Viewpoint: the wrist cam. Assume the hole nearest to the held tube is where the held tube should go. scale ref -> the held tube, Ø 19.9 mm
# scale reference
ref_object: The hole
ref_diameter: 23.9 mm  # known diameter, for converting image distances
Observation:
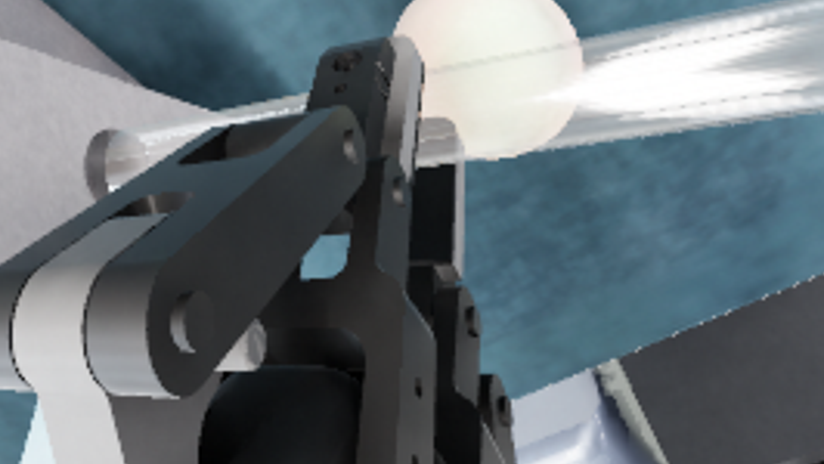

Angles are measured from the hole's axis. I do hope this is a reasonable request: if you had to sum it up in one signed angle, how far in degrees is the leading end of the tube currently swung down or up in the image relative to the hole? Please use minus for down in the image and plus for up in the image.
+9°
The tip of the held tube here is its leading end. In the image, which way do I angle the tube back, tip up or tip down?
Tip down
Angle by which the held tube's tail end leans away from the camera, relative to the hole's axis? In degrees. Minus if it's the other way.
3
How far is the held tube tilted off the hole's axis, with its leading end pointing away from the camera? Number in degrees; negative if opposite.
-3
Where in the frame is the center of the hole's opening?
(117, 172)
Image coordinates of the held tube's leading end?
(127, 167)
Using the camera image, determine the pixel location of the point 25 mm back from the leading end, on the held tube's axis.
(205, 154)
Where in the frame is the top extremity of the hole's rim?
(104, 129)
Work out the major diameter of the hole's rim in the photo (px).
91
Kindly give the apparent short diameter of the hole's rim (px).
62
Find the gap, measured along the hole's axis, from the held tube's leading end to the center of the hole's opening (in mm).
3.9
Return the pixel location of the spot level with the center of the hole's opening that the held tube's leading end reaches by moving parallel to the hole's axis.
(117, 171)
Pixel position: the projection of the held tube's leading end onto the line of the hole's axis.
(128, 167)
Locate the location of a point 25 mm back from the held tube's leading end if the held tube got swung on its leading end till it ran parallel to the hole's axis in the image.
(198, 140)
